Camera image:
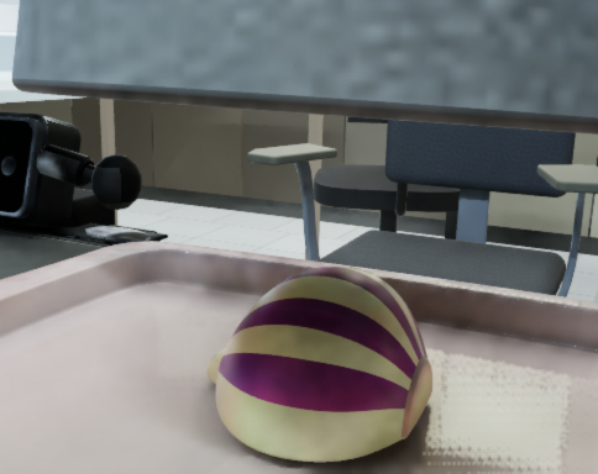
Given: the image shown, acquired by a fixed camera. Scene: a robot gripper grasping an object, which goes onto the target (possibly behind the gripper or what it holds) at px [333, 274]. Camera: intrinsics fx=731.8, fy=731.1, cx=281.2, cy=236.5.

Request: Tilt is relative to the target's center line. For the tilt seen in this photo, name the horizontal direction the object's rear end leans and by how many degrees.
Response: Right, 2°

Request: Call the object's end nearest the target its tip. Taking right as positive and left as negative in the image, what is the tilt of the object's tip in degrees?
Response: -2°

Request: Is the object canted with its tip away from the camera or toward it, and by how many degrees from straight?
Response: Tip toward the camera, 5°

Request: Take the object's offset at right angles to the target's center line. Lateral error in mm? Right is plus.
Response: 1 mm

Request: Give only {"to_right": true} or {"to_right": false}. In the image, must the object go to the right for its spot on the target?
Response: {"to_right": false}

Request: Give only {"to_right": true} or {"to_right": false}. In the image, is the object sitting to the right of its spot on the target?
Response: {"to_right": true}
